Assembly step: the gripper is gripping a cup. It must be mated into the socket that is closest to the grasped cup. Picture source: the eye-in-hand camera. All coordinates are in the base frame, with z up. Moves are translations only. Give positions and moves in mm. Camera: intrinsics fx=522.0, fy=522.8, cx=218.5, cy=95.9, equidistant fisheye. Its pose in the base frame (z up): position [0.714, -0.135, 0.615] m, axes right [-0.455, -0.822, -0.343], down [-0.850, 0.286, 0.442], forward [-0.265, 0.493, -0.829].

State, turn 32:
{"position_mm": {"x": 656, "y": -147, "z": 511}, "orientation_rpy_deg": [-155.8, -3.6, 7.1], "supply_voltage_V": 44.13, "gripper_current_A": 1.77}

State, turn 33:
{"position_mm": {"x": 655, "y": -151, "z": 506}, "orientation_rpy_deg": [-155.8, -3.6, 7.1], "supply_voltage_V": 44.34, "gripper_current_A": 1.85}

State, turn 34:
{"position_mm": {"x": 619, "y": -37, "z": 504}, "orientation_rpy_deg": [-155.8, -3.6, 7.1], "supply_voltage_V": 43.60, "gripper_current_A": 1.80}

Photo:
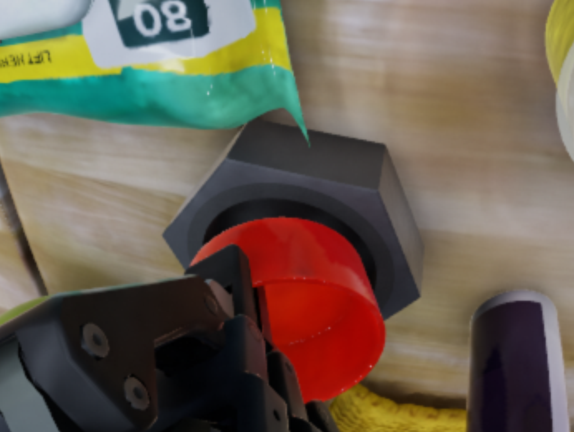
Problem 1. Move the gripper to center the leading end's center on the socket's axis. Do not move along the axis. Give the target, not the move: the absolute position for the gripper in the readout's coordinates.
{"x": 611, "y": -33, "z": 504}
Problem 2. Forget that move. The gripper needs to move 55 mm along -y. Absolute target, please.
{"x": 619, "y": -92, "z": 504}
